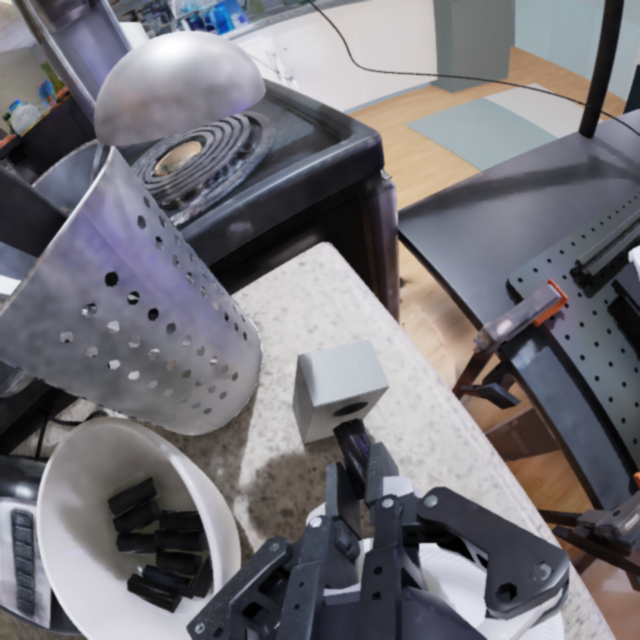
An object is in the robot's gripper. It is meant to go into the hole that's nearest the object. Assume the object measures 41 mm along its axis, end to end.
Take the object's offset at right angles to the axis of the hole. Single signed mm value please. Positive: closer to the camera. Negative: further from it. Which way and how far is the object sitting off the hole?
-9.3
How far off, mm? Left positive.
4.0 mm
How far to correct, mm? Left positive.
-4.0 mm
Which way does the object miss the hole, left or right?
left
